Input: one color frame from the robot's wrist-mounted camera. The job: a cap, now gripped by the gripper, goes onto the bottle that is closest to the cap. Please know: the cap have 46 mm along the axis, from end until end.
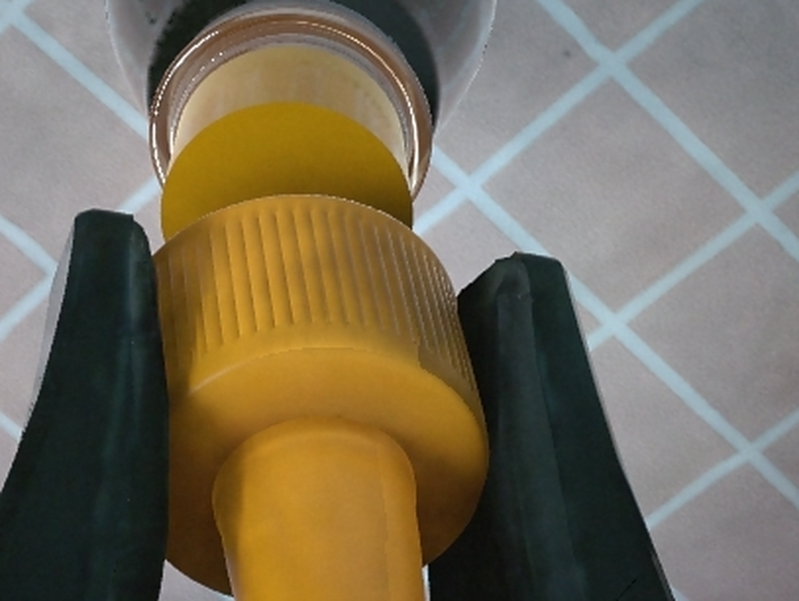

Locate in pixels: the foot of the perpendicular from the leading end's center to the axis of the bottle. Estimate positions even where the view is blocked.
[281, 286]
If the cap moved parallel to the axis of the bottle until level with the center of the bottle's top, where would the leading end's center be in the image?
[291, 262]
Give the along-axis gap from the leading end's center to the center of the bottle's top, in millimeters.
13.4
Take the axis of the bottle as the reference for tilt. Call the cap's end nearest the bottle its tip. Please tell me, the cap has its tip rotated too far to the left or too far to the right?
Too far to the left.
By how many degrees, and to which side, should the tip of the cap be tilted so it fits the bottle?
7° to the right
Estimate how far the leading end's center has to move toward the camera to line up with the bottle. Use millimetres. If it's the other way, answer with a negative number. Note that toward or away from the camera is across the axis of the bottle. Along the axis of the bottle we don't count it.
4.9
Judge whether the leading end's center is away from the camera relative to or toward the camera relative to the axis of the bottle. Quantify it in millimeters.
4.9 mm away
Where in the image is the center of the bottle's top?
[285, 219]
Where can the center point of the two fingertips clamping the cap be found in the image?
[307, 274]
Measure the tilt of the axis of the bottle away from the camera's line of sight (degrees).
28
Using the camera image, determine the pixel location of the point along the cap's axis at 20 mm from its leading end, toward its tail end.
[311, 489]
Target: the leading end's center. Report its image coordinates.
[288, 332]
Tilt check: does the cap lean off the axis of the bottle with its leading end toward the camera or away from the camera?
toward
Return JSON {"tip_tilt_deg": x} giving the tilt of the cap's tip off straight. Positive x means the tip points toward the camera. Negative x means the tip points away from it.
{"tip_tilt_deg": 7}
